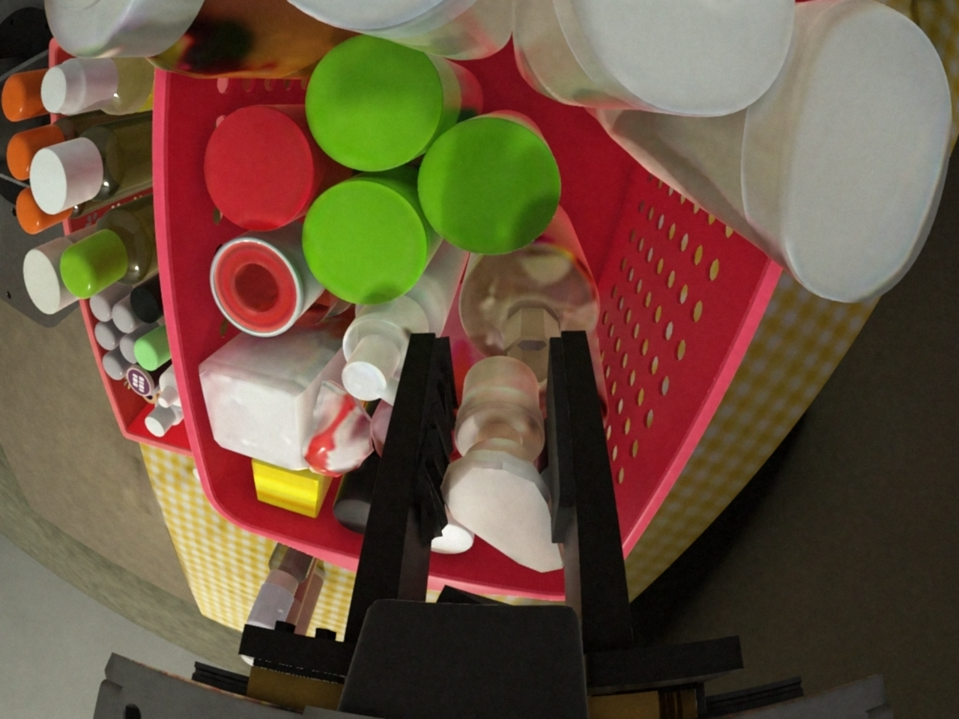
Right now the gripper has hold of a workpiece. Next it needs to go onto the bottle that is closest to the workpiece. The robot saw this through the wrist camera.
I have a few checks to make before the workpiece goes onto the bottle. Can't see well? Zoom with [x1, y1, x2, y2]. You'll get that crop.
[420, 290, 660, 530]
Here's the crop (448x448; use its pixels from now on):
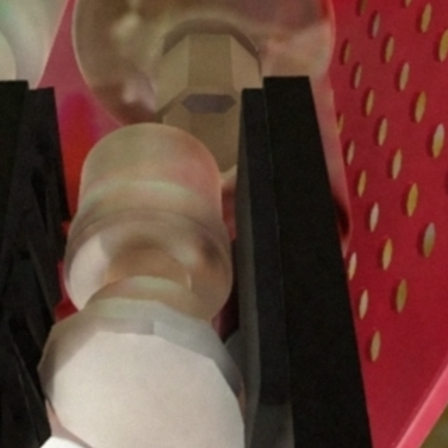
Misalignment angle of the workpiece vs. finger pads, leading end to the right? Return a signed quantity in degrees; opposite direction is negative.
1
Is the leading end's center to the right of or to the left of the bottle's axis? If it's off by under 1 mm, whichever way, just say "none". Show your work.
Leading end at (150, 183), bottle at (208, 135)
Gap along the axis ≈ 7.7 mm
Pushed straight on, it lands at (153, 158)
Its miss has a component of 54.3 px to the left
Scale that way ≈ 5.7 px/mm
Offset = 54.3 / 5.7 = 9.5 mm
Answer: Left
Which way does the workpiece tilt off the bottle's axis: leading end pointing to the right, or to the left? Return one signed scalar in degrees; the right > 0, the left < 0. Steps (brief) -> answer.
Leading end at (150, 183)
30 mm back along its center line: (140, 300)
If it were straight, that would be at (138, 300)
The difference has a component of 2.1 px to the right
At about 7.0 px/mm, that's 2.1 / 7.0 = 0.3 mm
Its rear end leans asin(0.3 / 30) = 1° that way, so its leading end points to the left
Answer: -1
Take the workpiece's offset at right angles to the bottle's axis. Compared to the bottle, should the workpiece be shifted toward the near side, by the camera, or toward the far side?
Toward the near side, 5.5 mm.
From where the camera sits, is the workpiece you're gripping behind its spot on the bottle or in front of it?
Behind
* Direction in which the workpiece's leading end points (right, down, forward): [0.08, -0.51, 0.86]
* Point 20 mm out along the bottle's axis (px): (208, 201)
